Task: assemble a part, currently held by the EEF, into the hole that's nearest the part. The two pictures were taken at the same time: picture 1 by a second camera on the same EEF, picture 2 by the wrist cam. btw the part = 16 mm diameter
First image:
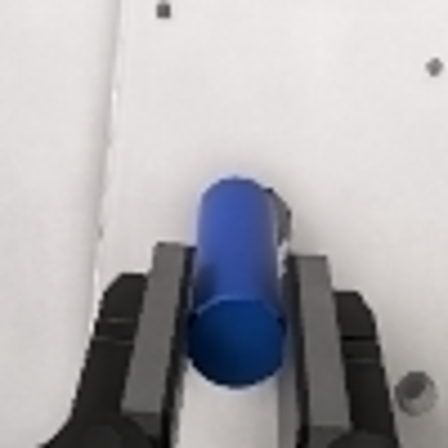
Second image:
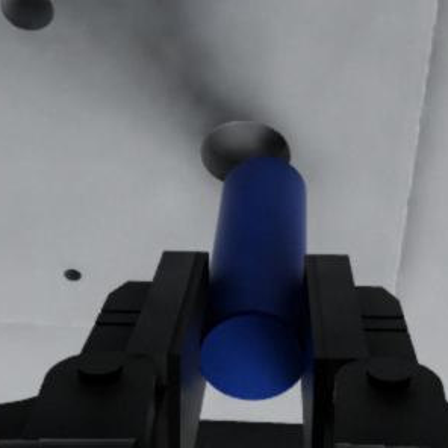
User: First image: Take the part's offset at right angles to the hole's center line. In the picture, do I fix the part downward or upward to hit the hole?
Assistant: Fix it downward in the picture.

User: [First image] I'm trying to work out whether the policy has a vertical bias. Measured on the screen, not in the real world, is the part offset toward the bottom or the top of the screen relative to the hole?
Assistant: Top

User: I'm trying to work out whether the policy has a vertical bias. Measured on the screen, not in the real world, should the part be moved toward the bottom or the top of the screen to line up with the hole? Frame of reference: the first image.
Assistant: Bottom

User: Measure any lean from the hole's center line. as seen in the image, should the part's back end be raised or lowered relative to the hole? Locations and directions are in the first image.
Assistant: it should be raised.

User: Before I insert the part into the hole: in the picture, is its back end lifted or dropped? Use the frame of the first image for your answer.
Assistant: Dropped

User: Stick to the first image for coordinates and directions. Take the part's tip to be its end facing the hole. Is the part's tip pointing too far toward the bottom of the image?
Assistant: No

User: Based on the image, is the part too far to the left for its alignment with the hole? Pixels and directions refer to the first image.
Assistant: Yes

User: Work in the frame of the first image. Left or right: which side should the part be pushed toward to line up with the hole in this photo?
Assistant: right

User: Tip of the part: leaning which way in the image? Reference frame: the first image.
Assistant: Right

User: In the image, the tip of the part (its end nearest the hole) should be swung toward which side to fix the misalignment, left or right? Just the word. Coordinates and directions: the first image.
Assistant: left

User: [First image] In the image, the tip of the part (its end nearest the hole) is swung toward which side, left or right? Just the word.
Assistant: right
